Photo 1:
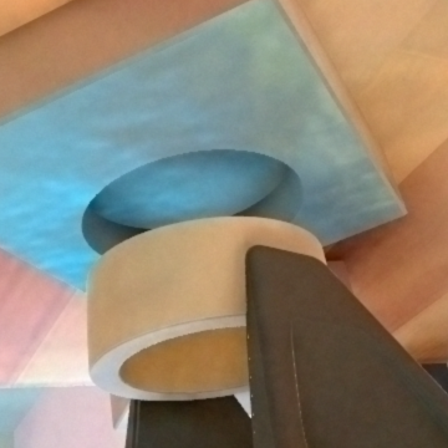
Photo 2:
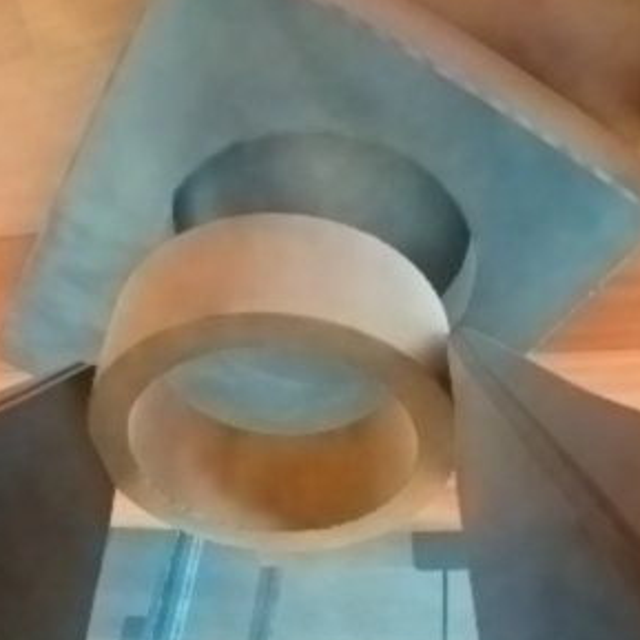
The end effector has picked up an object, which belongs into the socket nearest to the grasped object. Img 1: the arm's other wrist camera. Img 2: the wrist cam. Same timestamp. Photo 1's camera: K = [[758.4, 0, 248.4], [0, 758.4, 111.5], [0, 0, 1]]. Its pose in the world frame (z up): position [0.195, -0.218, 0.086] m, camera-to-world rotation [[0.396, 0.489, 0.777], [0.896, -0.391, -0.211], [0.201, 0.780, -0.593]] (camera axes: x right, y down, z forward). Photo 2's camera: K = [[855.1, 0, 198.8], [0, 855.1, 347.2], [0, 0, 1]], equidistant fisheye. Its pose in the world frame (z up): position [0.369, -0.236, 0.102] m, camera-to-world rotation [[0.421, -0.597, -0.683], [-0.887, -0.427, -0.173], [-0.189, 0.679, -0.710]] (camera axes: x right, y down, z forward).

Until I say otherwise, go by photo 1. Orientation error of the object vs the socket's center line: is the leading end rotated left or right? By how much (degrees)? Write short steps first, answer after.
Leading end at (207, 272)
10 mm back along its center line: (214, 330)
If it were straight, that would be at (217, 329)
The difference has a component of 3.6 px left
At about 6.26 px/mm, that's 3.6 / 6.26 = 0.6 mm
Its rear end leans asin(0.6 / 10) = 3° that way, so its leading end points right
Final answer: 3° right

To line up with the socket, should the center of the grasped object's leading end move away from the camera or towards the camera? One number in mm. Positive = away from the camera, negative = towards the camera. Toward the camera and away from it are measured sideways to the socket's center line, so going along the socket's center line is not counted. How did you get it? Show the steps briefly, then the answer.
Photo 1: leading end at (207, 272), socket at (195, 215)
Photo 2: leading end at (280, 351), socket at (314, 270)
Let g be the gap along the axis, d the offset away from photo 1's camera, and s the offset to the right in photo 1
s ≈ 0.2 mm
In photo 1 it looks 9.8 mm out along the axis: 0.87 g + 0.5 d = 9.8
In photo 2 it looks 9.9 mm out along the axis: 0.62 g - 0.55 d - 0.56 s = 9.9
Solving: g = 13.2 mm, d = -3.3 mm
Final answer: 3.3

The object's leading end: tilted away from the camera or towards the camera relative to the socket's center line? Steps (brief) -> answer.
If it were straight, the object would be seen about 65° from end-on
It's seen about 67° from end-on
Its rear end leans 67 - 65 = 2° away from the camera, so its leading end points towards the camera
Final answer: Towards
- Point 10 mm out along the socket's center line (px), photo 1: (204, 264)
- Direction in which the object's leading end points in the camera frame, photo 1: [-0.15, -0.81, 0.57]
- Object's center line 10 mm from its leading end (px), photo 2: (274, 415)
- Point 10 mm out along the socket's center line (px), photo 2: (307, 321)
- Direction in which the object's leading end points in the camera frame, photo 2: [0.13, -0.70, 0.70]
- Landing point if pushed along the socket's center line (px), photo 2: (292, 280)
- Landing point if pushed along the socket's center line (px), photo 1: (194, 205)
